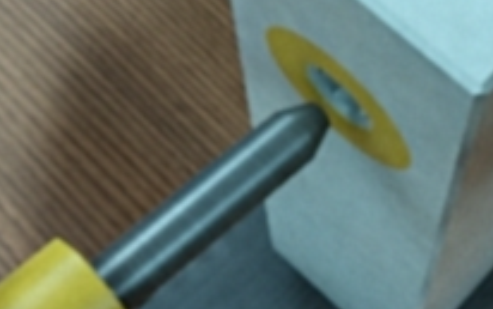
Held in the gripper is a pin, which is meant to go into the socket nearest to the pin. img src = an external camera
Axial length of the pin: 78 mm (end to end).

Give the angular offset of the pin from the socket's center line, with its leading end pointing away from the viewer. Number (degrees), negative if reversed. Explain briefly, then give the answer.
If it were straight, the pin would be seen about 75° from end-on
It's seen about 71° from end-on
Its rear end leans 75 - 71 = 4° toward the viewer, so its leading end points away from the viewer
Final answer: 4
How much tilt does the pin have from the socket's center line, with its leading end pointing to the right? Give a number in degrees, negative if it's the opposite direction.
6
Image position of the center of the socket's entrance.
x=336, y=98
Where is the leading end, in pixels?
x=321, y=113
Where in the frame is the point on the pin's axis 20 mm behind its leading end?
x=204, y=209
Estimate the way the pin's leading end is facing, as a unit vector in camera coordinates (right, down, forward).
[0.73, -0.58, 0.36]
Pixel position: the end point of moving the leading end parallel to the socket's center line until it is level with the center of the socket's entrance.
x=336, y=97
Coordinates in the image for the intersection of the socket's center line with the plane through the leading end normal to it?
x=322, y=113
